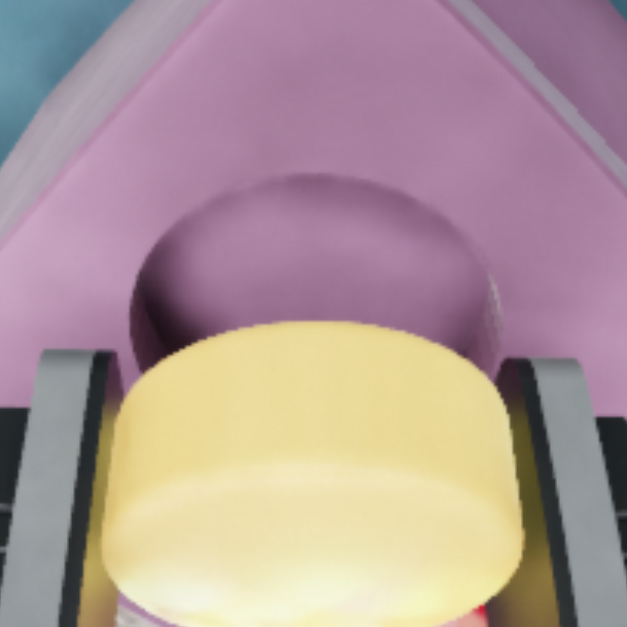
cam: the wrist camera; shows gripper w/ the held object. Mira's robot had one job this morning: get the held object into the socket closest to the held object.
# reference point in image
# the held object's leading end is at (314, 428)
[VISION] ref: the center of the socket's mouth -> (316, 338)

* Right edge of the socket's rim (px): (502, 337)
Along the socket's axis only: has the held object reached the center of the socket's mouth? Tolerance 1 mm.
No
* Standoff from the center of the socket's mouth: 19.5 mm
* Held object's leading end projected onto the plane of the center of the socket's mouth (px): (314, 311)
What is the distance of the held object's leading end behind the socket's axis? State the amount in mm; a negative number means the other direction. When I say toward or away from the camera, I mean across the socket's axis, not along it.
-4.0
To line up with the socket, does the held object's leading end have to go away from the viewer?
Yes
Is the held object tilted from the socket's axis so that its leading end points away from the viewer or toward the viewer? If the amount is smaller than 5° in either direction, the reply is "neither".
Toward
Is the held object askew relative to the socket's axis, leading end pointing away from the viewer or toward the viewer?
Toward
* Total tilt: 14°
